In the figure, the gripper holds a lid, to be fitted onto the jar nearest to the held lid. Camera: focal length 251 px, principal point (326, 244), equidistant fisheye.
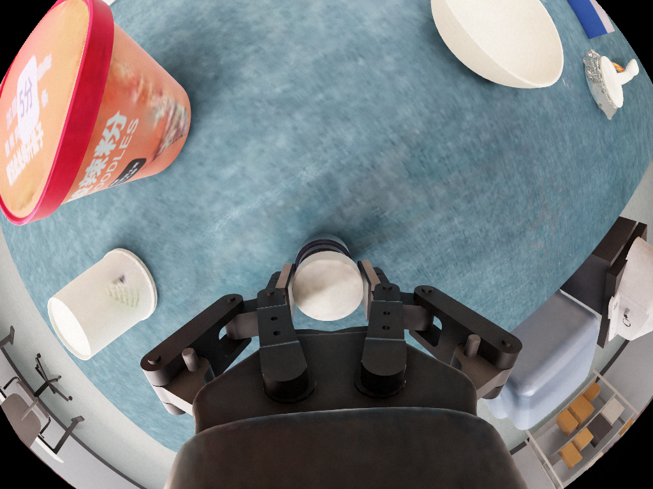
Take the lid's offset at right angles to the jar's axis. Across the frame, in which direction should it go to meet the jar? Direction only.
left
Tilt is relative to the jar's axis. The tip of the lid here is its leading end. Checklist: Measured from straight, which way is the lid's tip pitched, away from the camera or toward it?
The tip is pitched 4° toward the camera.
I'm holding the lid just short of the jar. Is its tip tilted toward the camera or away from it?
Toward the camera.
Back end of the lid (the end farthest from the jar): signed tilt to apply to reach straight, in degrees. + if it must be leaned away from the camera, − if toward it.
-4°
